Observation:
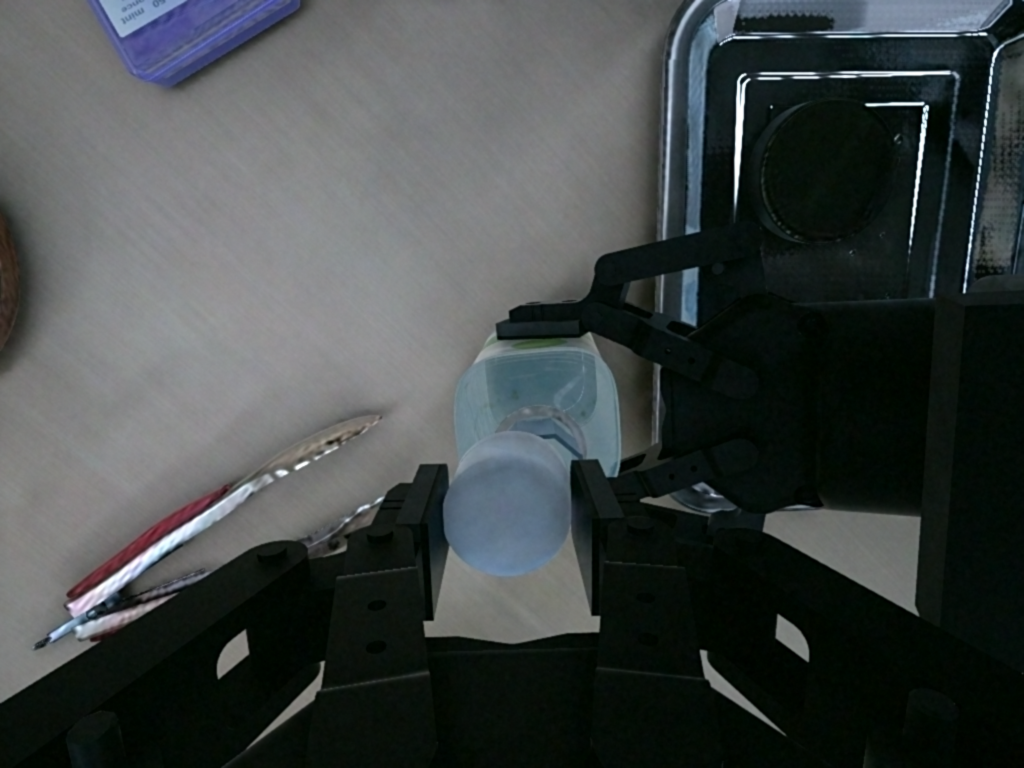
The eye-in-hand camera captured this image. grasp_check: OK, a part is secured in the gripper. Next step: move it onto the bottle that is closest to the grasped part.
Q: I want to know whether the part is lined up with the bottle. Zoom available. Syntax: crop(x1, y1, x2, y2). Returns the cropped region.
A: crop(390, 320, 690, 620)
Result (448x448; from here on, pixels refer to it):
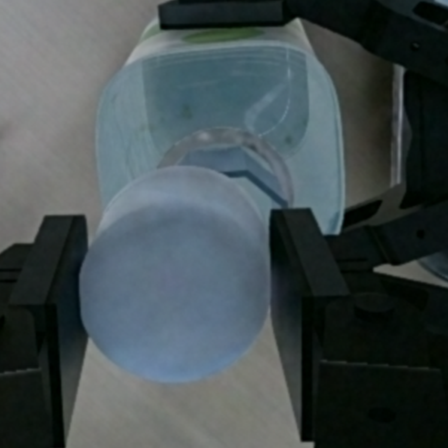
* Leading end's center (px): [182, 248]
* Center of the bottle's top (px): [225, 234]
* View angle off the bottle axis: 22 degrees
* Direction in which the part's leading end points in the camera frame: [-0.01, -0.22, 0.97]
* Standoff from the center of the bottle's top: 13 mm
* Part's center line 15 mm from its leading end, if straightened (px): [186, 283]
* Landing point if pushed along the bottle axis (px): [180, 224]
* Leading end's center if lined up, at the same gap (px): [231, 259]

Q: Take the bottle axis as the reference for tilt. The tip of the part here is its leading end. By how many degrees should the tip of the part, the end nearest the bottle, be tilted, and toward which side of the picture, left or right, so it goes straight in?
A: 2° to the left

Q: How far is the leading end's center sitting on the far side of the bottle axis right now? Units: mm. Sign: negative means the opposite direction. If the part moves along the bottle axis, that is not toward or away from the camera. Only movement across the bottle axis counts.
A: -4

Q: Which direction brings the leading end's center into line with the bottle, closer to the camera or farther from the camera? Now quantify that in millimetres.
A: 4 mm farther
